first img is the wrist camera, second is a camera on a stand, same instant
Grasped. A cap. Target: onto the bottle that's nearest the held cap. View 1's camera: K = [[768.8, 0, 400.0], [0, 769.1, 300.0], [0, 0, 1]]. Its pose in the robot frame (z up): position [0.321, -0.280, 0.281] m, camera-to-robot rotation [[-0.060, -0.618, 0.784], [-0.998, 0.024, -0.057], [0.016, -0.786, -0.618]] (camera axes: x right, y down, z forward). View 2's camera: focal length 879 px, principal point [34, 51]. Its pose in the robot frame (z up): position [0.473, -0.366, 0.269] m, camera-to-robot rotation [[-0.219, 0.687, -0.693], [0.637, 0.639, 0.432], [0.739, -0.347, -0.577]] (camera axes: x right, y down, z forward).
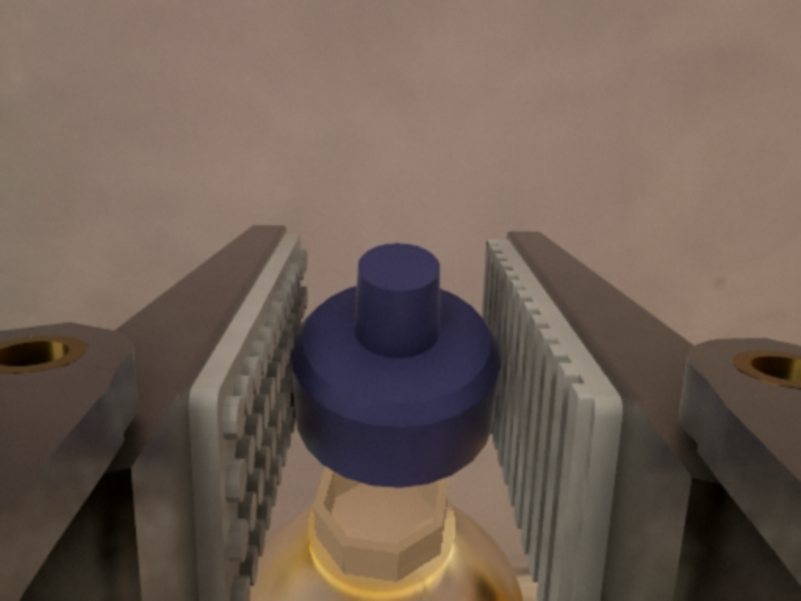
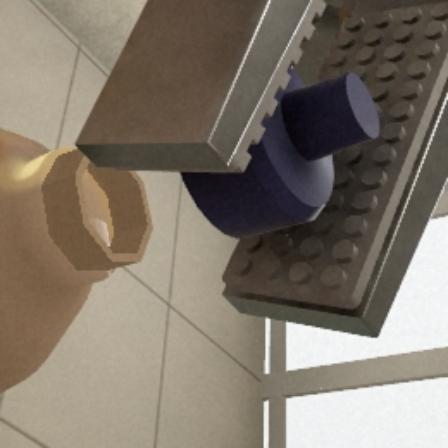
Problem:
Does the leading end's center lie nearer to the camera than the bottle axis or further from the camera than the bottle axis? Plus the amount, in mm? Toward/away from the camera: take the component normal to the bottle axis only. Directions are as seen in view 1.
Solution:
1.8 mm nearer

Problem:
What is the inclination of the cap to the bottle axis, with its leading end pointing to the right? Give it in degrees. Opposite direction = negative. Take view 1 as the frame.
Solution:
-1

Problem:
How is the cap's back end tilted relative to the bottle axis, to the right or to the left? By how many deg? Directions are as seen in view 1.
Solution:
1 degree right

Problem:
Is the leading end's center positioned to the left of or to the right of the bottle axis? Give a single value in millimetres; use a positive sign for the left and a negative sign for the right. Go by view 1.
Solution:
-1.5

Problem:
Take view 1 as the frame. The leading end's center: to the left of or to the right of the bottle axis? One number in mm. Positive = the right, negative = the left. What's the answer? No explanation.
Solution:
1.5

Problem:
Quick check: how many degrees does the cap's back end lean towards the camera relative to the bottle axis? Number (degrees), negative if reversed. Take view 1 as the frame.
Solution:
0
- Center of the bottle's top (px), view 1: [382, 494]
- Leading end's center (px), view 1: [394, 408]
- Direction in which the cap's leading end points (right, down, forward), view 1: [-0.03, 0.79, 0.61]
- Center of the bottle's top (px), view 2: [115, 202]
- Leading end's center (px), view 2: [218, 152]
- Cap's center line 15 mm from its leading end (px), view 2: [313, 121]
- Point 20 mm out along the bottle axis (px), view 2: [225, 167]
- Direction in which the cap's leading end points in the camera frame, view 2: [-0.73, 0.35, 0.59]
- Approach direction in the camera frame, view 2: [-0.74, 0.35, 0.58]
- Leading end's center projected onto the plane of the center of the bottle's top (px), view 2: [112, 187]
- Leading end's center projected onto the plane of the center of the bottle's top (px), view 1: [392, 504]

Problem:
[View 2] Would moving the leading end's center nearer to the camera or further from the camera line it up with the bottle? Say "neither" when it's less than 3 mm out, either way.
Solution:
neither
